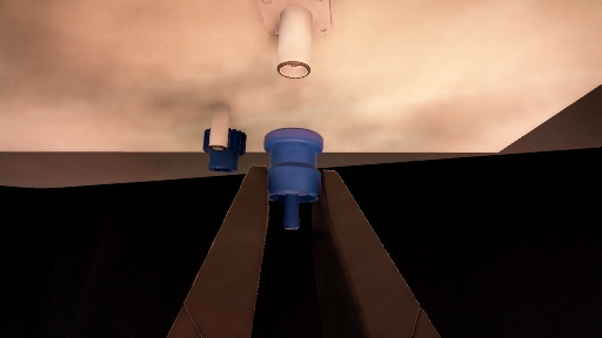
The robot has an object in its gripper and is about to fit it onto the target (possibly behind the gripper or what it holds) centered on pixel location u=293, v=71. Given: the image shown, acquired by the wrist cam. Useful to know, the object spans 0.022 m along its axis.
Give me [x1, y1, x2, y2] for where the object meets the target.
[180, 48, 470, 338]
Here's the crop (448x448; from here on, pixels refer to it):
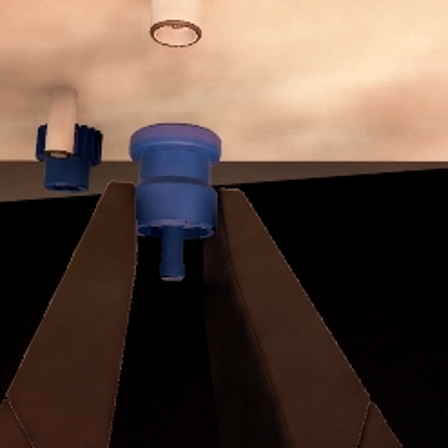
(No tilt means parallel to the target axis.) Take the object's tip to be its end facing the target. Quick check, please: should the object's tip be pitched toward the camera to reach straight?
Yes
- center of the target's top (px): (175, 36)
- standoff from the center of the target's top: 17 mm
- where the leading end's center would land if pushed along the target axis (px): (180, 41)
